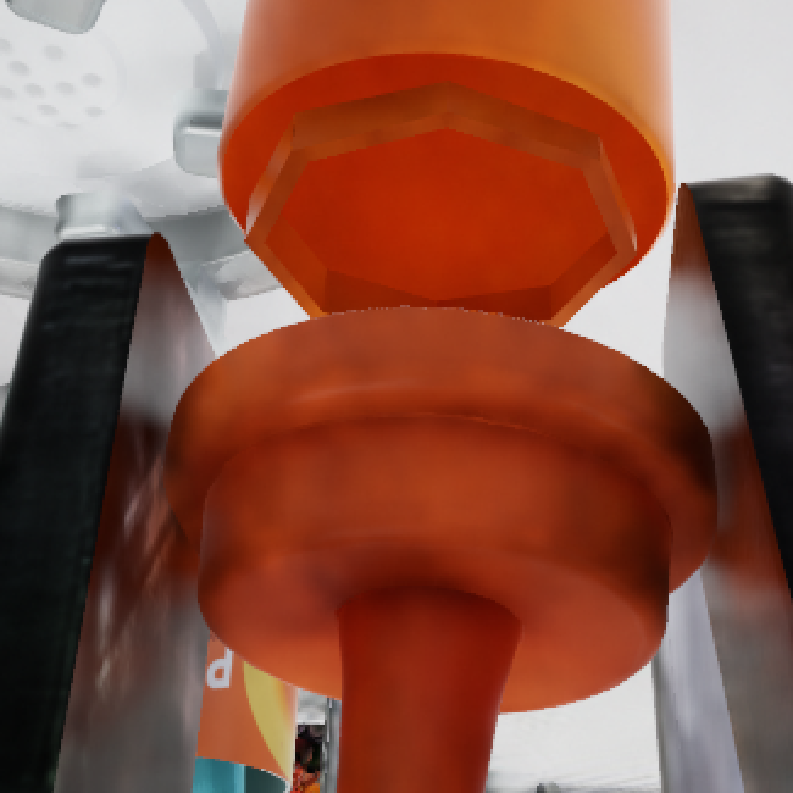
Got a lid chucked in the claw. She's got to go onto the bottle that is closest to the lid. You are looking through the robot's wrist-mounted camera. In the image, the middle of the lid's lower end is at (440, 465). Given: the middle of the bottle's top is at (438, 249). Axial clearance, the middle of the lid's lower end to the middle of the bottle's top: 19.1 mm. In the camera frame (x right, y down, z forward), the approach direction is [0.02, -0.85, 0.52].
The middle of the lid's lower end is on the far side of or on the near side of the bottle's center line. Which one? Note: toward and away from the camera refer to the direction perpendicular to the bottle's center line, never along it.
Near side
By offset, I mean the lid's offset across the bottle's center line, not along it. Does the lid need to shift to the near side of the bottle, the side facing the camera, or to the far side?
far
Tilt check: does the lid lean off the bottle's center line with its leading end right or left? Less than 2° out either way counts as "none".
none
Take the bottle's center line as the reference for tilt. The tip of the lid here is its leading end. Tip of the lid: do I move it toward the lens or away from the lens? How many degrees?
Toward the lens, 6°
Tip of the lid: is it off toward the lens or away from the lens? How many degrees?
Away from the lens, 6°
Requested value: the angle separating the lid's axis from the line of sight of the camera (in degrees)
58°
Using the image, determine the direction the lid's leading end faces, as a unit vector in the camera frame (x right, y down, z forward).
[0.04, -0.80, 0.60]
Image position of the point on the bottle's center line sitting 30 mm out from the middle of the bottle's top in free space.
(432, 638)
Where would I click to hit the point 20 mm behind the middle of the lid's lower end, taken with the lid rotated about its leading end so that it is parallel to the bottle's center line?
(435, 783)
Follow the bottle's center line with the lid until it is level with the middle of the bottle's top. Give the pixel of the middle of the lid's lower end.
(443, 231)
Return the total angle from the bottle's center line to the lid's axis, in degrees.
6°
